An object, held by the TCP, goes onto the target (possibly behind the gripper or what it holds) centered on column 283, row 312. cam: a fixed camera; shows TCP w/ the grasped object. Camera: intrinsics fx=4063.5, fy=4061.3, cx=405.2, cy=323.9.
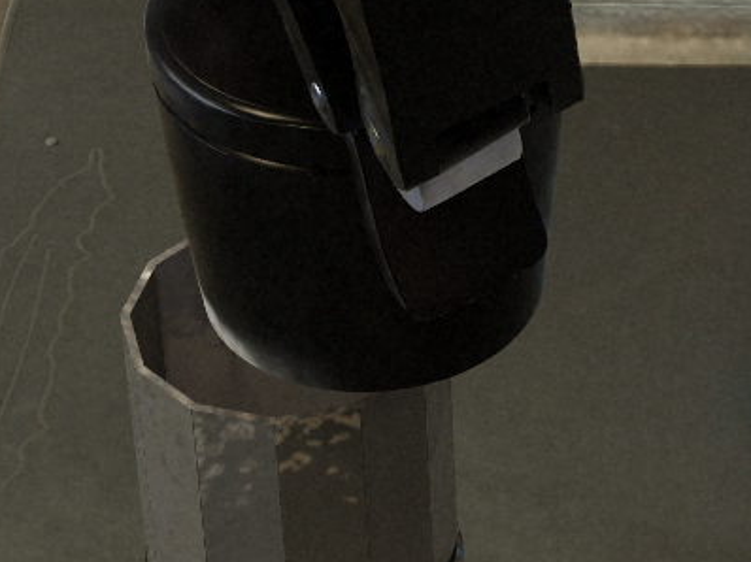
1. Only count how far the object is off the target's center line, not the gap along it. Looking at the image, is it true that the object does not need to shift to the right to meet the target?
Yes
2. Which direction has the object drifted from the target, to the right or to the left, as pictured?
It has drifted to the right.
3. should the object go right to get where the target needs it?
no
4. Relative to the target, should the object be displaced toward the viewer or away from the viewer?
Away from the viewer
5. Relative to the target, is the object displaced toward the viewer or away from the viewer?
Toward the viewer
